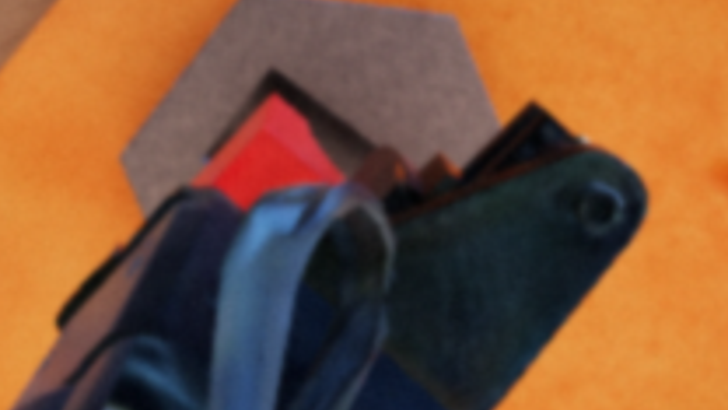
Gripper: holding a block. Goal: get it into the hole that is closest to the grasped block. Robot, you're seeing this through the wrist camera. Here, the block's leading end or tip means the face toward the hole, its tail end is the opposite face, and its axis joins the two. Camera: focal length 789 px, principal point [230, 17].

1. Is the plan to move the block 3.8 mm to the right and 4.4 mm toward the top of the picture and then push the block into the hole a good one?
No. Swing the block's tail end 8° to the right and 7° toward the top of the picture, pivoting on its leading end. Turn it 4° anticlockwise, as seen from its tail end. Then make that move, and slide it straight in.
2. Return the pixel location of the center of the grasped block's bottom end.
[329, 227]
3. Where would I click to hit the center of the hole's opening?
[328, 183]
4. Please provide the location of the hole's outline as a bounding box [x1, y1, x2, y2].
[200, 66, 456, 301]
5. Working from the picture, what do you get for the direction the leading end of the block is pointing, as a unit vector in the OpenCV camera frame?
[0.11, -0.12, 0.99]
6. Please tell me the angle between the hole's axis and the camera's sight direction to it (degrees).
14
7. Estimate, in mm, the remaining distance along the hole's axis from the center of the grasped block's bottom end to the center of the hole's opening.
Can't tell exactly from nearly end-on: about 19 to 40 mm. A look from the side would help.
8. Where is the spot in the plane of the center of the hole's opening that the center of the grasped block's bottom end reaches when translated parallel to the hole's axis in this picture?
[313, 201]
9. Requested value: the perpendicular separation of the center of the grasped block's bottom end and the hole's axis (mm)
5.8
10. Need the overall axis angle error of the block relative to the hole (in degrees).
11
